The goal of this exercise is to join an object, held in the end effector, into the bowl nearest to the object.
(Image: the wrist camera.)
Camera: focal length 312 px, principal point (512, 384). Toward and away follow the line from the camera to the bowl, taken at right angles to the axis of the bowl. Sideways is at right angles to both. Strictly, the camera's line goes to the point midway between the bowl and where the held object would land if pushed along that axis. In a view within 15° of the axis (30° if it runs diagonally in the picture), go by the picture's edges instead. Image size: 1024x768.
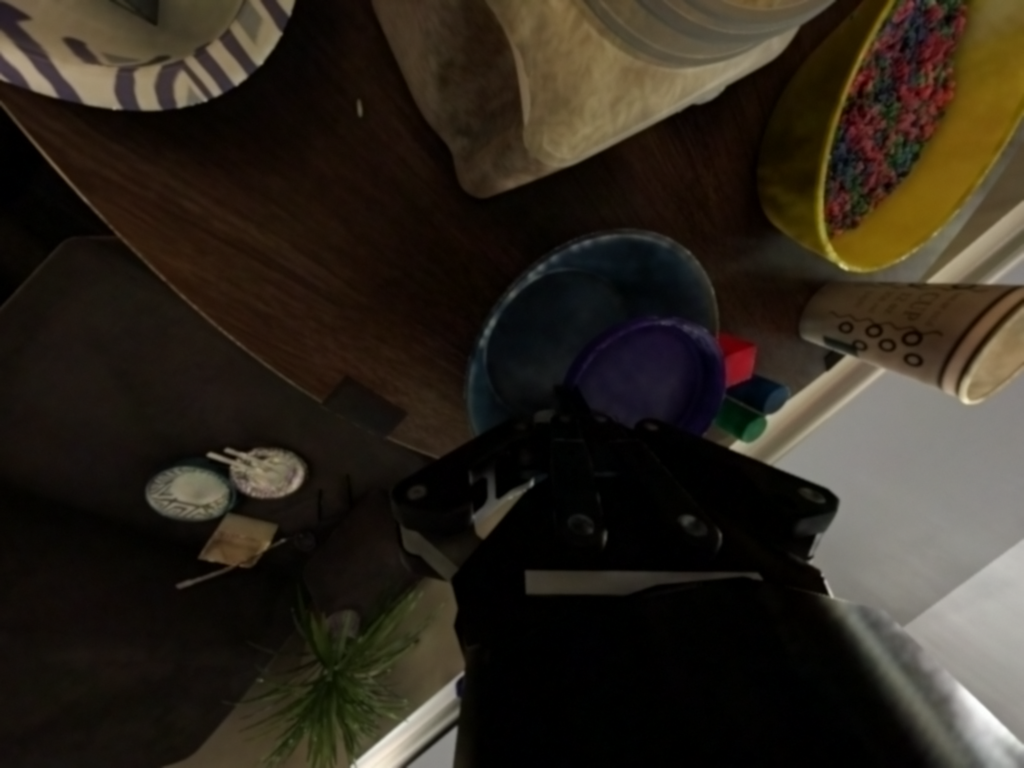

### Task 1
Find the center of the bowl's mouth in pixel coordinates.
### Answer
(600, 383)
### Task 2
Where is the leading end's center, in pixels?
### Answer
(632, 393)
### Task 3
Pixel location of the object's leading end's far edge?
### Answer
(678, 428)
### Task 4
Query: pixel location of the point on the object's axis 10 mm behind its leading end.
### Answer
(641, 401)
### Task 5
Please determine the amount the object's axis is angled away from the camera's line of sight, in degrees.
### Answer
39.5
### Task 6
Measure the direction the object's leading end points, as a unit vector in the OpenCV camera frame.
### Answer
[-0.18, -0.38, 0.91]
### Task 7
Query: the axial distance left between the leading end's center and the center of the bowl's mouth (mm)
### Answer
18.8
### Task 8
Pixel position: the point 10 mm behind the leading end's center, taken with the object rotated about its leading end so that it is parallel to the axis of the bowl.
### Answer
(643, 401)
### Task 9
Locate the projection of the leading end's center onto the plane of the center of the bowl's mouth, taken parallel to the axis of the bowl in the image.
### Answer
(613, 380)
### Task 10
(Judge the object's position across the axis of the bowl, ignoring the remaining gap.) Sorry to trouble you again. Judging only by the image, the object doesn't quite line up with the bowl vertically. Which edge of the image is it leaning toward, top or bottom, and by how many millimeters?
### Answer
Top, 6.4 mm
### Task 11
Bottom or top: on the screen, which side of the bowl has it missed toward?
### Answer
top
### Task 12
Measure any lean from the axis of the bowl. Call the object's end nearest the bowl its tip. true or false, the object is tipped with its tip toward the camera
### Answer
false
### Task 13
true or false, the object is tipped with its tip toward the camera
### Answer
false
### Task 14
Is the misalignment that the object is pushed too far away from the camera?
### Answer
Yes
